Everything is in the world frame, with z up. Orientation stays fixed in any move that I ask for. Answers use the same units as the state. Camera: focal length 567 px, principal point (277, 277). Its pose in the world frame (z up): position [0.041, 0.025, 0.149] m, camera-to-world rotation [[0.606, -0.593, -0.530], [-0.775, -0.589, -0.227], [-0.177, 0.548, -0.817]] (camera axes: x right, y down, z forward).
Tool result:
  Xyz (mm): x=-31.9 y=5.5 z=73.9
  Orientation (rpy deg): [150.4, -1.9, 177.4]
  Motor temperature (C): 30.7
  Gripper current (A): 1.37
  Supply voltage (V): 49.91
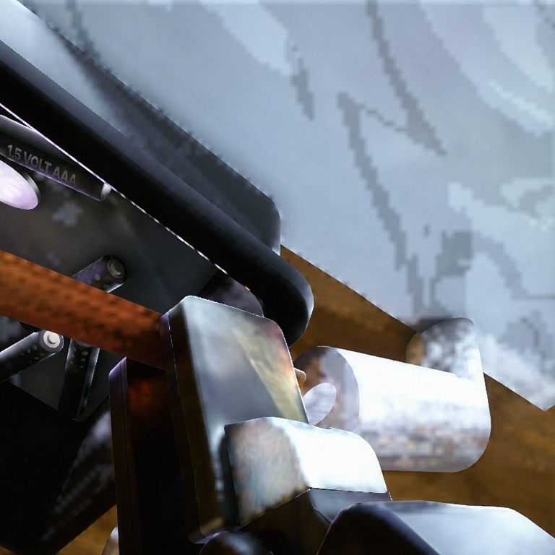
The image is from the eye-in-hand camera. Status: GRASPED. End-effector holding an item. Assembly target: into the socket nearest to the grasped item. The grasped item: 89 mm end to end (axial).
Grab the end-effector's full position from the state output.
x=-31.9 y=5.5 z=73.9
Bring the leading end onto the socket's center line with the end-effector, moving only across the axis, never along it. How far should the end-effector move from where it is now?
x=-3.8 y=-0.2 z=0.4
